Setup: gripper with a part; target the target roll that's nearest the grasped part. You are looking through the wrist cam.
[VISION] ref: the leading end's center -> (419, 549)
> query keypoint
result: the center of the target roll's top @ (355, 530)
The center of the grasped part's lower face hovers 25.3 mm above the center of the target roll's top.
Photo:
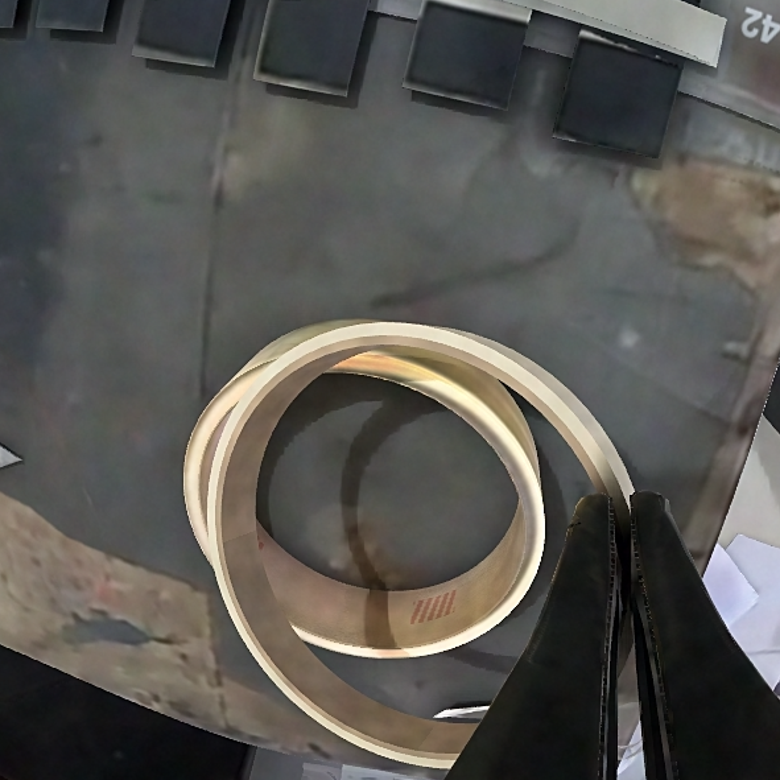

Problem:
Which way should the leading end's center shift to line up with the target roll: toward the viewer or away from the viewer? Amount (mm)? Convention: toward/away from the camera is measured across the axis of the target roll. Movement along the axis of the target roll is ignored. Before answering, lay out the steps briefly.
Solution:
Leading end at (419, 549), target roll at (355, 530)
Gap along the axis ≈ 25.3 mm
Pushed straight on, it lands at (431, 482)
Its miss has a component of 66.3 px toward the viewer
Scale that way ≈ 3.47 px/mm
Offset = 66.3 / 3.47 = 19.1 mm
Answer: away, 19.1 mm

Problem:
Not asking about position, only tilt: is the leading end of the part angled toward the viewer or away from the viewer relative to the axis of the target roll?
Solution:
away

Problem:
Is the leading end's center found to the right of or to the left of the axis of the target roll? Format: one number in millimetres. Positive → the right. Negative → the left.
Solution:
14.3

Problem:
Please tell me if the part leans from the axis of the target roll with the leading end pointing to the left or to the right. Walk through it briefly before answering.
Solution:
Leading end at (419, 549)
10 mm back along its center line: (398, 564)
If it were straight, that would be at (414, 581)
The difference has a component of 19.9 px to the left
At about 5.56 px/mm, that's 19.9 / 5.56 = 3.6 mm
Its rear end leans asin(3.6 / 10) = 21° that way, so its leading end points to the right
Answer: right
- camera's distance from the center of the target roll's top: 16.2 cm
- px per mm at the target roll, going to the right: 4.2
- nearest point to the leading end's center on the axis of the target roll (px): (334, 597)
